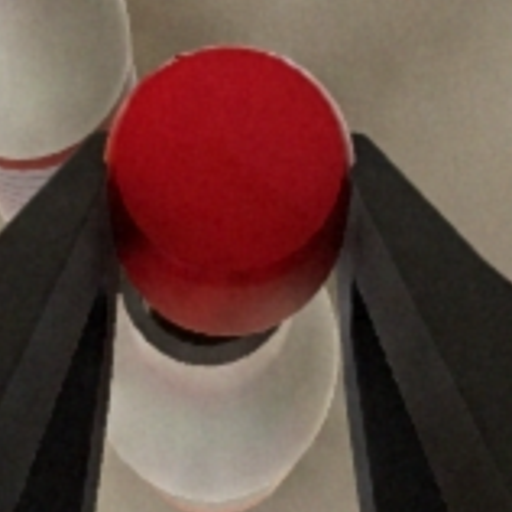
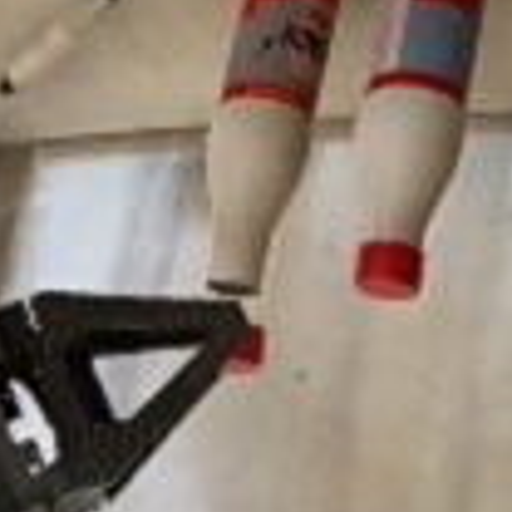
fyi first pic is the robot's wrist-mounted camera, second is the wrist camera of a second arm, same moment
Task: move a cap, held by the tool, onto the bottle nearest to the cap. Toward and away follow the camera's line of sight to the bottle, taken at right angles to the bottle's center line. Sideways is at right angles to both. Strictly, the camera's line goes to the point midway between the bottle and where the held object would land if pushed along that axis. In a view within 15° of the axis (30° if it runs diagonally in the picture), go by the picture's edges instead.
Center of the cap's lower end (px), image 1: (228, 208)
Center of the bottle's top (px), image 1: (208, 263)
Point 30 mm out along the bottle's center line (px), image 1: (204, 187)
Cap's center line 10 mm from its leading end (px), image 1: (229, 169)
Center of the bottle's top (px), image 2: (233, 289)
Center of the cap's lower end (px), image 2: (232, 329)
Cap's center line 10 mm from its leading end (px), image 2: (231, 356)
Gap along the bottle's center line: 14.1 mm
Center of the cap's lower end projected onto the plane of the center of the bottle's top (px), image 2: (238, 291)
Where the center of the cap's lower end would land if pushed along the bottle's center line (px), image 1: (228, 241)

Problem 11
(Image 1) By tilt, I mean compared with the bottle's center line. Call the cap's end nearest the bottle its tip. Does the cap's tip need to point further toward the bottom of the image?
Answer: No

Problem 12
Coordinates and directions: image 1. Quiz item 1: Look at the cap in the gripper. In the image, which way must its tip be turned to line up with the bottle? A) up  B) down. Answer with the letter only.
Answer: A

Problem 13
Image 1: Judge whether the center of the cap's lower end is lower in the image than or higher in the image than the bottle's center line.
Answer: Higher

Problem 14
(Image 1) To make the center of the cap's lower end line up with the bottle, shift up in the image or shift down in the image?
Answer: Down

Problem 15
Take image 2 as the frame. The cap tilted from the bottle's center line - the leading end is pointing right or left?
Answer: Left
